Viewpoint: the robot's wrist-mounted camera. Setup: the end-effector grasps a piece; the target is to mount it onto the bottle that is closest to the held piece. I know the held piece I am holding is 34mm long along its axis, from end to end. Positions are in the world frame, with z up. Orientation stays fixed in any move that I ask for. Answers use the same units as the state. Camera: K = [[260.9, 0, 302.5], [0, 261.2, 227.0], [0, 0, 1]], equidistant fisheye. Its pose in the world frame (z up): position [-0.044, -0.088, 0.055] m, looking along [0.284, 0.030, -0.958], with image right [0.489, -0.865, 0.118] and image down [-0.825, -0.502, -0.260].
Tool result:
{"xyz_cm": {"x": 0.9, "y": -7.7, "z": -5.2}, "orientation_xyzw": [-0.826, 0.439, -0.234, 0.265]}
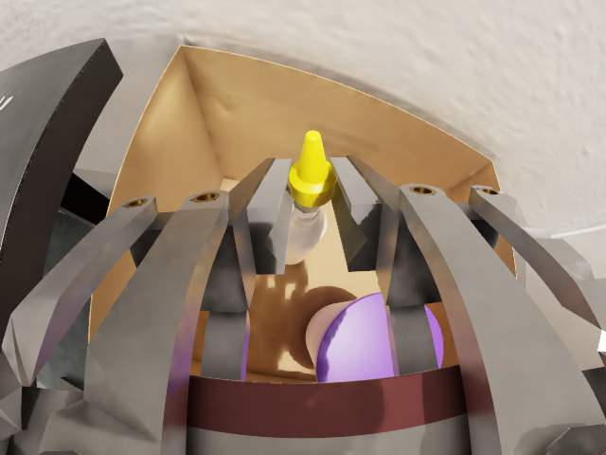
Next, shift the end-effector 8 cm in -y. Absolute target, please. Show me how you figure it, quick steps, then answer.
Now at {"x": 0.9, "y": -7.7, "z": -5.2}
Move by {"x": 0.0, "y": -8.0, "z": 0.0}
x: 0.9 + 0.0 = 0.9
y: -7.7 - 8.0 = -15.7
z: -5.2 + 0.0 = -5.2
=> {"x": 0.9, "y": -15.7, "z": -5.2}

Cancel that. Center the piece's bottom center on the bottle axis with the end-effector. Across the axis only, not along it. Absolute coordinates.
{"x": 0.9, "y": -7.7, "z": -5.2}
